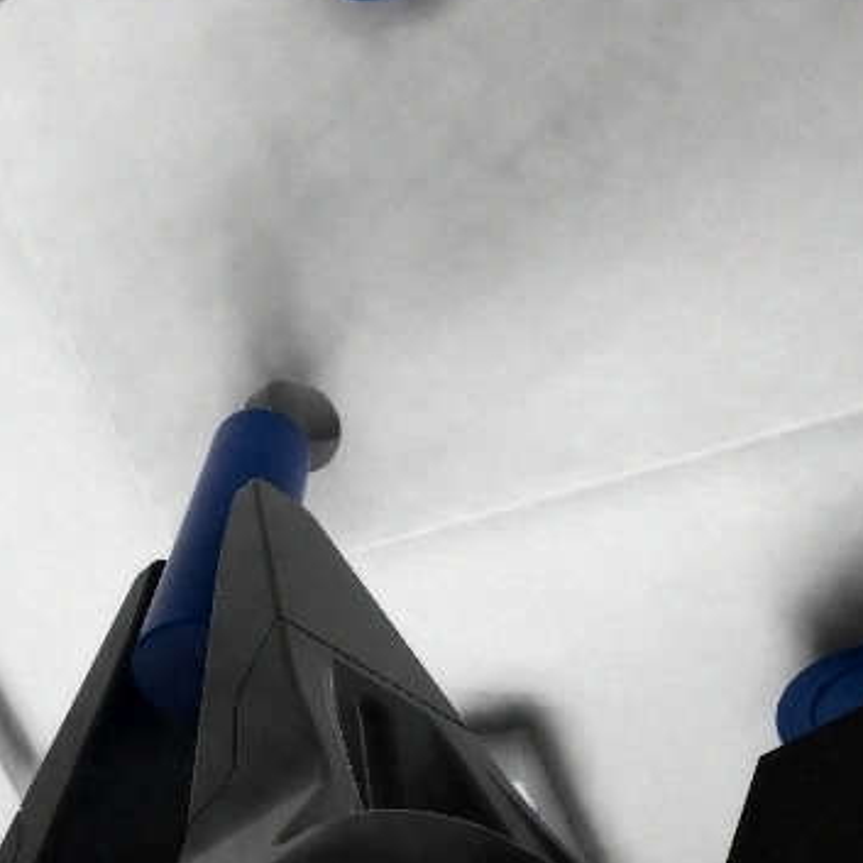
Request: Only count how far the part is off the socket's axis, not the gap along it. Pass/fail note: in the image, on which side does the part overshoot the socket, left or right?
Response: Left

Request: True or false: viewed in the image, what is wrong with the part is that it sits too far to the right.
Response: False

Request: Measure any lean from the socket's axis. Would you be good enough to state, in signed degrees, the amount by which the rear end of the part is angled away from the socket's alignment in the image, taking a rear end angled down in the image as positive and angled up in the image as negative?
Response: +7°

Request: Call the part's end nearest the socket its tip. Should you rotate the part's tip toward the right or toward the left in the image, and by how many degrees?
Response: Toward the right, 10°

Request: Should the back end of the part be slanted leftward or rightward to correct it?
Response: It should be slanted leftward.

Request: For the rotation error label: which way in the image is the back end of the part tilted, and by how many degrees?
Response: Right, 10°

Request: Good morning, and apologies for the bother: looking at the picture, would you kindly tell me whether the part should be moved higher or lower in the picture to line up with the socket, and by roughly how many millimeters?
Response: Higher, by 2 mm

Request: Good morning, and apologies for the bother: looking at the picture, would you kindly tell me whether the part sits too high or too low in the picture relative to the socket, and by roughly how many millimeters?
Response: Too low, by 2 mm

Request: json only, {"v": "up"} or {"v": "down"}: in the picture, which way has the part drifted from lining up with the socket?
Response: {"v": "down"}
